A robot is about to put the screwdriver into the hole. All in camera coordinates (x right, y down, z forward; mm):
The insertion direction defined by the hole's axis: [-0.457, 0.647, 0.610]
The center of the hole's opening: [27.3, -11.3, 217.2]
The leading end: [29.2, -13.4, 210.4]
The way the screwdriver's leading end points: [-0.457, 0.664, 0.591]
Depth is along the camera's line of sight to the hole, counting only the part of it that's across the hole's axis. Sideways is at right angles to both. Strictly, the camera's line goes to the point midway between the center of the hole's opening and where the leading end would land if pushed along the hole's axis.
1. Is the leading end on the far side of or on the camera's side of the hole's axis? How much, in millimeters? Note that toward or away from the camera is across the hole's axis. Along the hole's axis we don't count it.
camera's side, 3.6 mm
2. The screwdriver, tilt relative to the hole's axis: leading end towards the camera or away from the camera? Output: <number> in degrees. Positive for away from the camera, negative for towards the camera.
-1.3
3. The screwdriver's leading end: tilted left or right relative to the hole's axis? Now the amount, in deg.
right, 0.7°
